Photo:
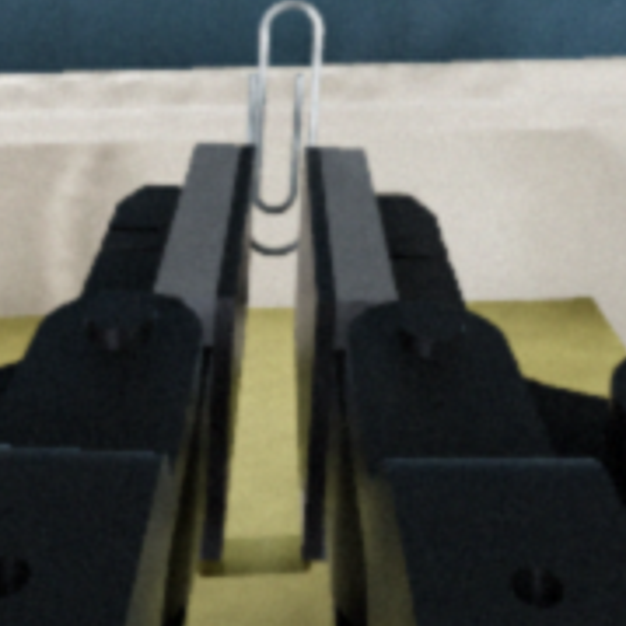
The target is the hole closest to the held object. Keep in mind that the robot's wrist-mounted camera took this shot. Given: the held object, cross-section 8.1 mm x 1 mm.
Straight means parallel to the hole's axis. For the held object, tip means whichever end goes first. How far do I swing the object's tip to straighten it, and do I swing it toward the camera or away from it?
7°, toward the camera
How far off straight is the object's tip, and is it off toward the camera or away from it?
7°, away from the camera
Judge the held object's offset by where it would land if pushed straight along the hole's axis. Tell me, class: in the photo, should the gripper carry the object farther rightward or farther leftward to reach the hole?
It should carry it farther leftward.
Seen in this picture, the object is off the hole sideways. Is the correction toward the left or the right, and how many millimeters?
Toward the left, 3 mm
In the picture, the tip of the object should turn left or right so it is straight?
right
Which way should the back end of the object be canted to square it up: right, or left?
It should be canted left.
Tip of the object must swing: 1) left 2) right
2
